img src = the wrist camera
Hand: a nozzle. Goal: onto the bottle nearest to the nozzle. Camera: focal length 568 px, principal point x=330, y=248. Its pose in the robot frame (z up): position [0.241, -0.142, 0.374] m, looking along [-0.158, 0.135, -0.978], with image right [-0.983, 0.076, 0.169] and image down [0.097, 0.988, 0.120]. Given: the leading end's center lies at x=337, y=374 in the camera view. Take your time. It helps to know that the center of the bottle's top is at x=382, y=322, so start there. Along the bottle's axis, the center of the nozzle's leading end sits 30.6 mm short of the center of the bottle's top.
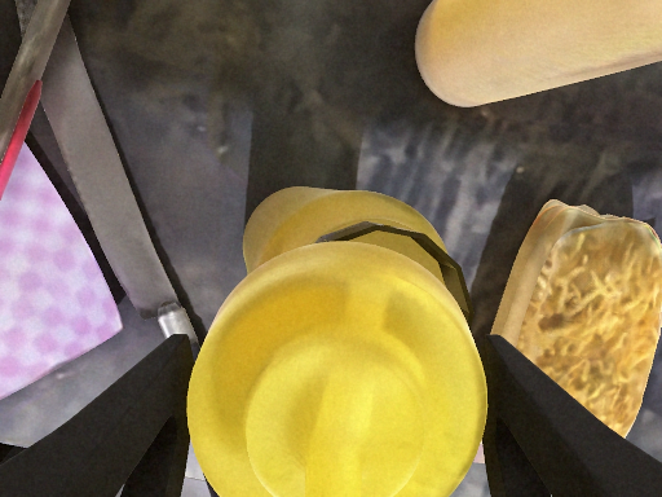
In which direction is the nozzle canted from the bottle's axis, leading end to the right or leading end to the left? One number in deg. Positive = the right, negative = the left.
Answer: 11
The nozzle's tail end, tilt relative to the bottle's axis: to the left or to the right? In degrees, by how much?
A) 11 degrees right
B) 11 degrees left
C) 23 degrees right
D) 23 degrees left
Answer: B
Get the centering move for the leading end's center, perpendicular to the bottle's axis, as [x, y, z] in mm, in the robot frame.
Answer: [-17.5, -0.8, 0.0]
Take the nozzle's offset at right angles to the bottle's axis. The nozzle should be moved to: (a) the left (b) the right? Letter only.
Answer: b
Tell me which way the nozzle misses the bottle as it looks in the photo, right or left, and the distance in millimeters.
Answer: Left, 17 millimeters
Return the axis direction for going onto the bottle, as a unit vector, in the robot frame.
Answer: [0.00, 0.00, -1.00]
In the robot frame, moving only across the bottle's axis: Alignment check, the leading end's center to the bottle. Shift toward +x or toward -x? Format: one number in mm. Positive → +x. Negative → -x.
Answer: -18
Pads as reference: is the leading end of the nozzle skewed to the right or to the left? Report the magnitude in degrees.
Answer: right, 1 degree
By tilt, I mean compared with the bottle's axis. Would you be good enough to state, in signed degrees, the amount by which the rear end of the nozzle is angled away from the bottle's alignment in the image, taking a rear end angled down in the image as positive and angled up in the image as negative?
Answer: +10°
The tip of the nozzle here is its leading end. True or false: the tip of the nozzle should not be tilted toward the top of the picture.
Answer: True
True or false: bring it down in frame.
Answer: False
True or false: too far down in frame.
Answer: True
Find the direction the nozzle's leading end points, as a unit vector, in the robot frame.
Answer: [-0.20, -0.15, -0.97]
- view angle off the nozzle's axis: 29 degrees
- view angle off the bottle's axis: 21 degrees
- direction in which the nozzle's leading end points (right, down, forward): [0.03, -0.29, 0.96]
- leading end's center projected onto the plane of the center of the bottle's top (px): x=315, y=333
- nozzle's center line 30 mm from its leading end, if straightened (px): x=373, y=442
